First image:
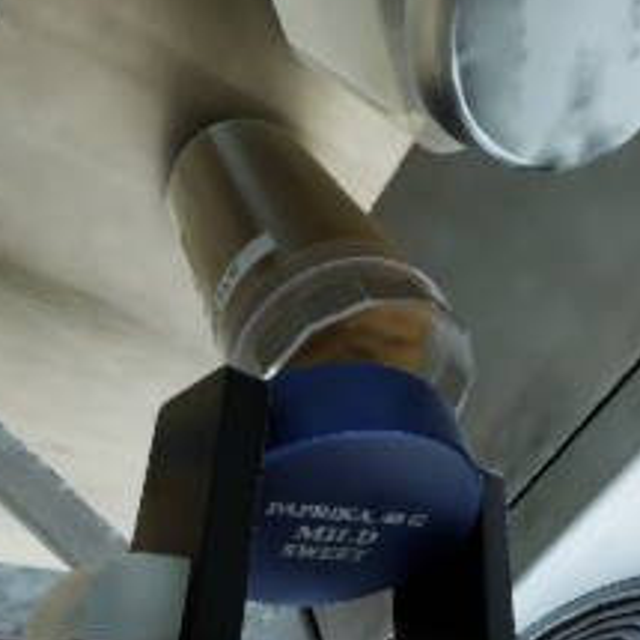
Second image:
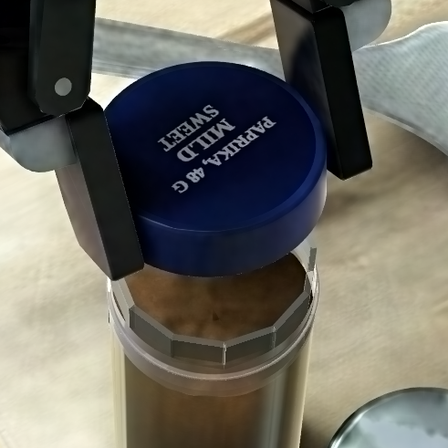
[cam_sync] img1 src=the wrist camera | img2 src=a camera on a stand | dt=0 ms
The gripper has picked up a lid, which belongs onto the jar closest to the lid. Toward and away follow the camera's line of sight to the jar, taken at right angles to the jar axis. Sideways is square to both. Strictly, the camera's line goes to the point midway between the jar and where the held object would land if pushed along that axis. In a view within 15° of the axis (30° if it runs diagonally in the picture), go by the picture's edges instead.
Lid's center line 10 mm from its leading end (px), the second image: [209, 153]
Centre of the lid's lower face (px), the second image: [209, 186]
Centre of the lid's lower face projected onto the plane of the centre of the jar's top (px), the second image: [209, 203]
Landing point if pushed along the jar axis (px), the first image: [311, 440]
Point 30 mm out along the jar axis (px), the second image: [219, 178]
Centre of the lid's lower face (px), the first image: [323, 466]

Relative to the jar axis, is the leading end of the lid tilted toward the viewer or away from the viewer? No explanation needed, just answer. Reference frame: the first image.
Toward

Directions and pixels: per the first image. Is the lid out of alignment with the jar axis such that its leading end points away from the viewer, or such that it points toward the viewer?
Toward

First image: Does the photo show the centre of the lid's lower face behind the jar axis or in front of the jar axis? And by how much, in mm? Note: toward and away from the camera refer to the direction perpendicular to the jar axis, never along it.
2.1 mm behind

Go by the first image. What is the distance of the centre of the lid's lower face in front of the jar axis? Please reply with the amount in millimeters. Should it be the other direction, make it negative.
-2.1
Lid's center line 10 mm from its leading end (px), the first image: [334, 514]
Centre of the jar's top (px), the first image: [368, 401]
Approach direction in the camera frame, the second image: [-0.06, 0.57, 0.82]
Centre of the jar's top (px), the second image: [214, 255]
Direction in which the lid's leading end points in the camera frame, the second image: [-0.02, 0.70, 0.72]
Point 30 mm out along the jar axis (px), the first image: [443, 526]
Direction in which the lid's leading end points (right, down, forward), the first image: [-0.17, -0.68, 0.72]

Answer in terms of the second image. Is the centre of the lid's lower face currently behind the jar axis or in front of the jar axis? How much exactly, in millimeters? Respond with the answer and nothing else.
12.5 mm behind

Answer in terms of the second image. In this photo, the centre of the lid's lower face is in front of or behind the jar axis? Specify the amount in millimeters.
12.5 mm behind
